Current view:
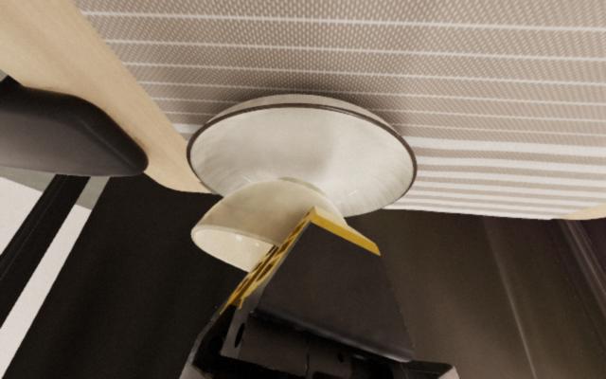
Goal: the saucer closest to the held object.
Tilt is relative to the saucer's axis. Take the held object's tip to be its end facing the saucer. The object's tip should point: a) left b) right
a

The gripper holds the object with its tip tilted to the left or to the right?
The tip is tilted to the right.

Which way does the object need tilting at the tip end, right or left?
Left

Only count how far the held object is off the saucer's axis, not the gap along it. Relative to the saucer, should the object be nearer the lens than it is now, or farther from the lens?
Nearer

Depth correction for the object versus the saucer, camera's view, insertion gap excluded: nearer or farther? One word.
nearer

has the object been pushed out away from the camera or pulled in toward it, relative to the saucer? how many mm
pushed out away from the camera, 8.7 mm

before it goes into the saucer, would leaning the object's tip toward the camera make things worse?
no
